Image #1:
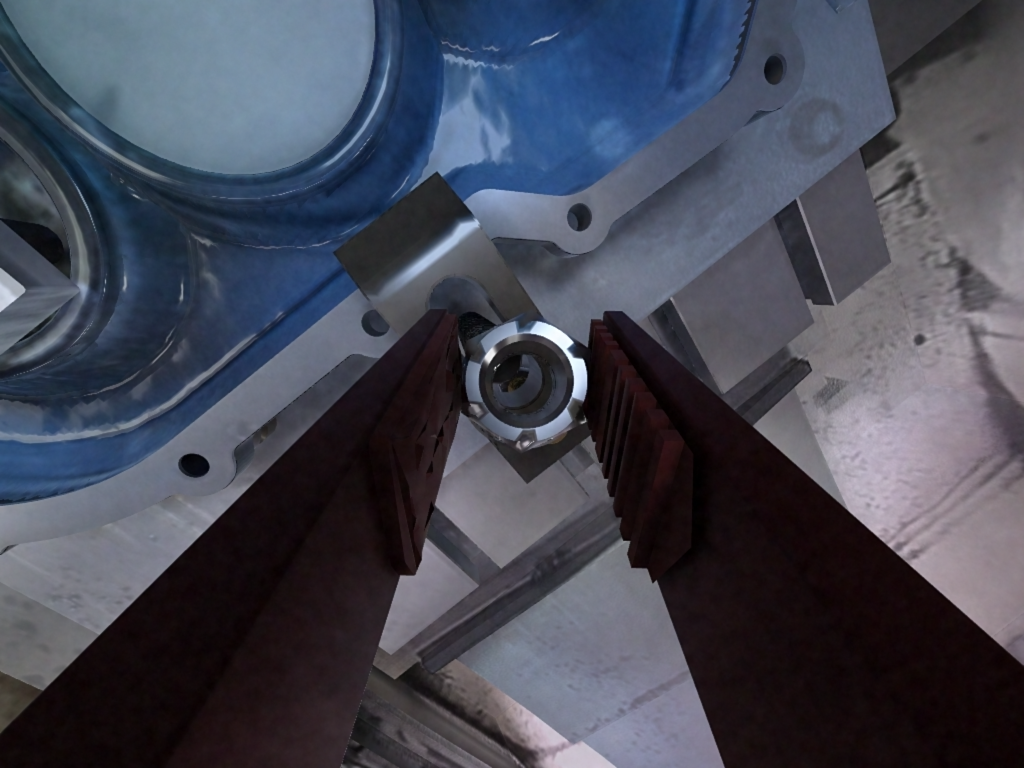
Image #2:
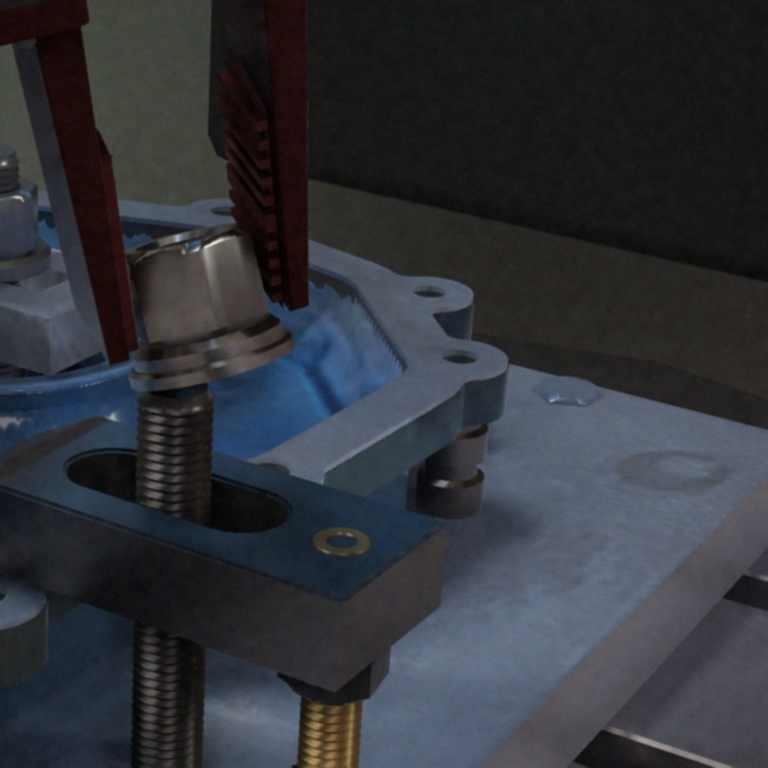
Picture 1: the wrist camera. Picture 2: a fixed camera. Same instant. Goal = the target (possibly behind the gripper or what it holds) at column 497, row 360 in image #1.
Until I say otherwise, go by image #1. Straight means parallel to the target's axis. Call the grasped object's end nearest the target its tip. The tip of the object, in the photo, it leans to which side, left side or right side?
right
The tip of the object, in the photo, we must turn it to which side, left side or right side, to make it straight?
left
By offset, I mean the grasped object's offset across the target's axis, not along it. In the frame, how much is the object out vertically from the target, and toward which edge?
5.4 mm, toward the bottom edge
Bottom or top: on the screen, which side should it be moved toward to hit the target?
top
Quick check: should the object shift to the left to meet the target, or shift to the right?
It should shift to the left.
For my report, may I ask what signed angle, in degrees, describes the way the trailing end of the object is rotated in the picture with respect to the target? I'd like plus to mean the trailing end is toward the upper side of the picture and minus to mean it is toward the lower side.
+17°
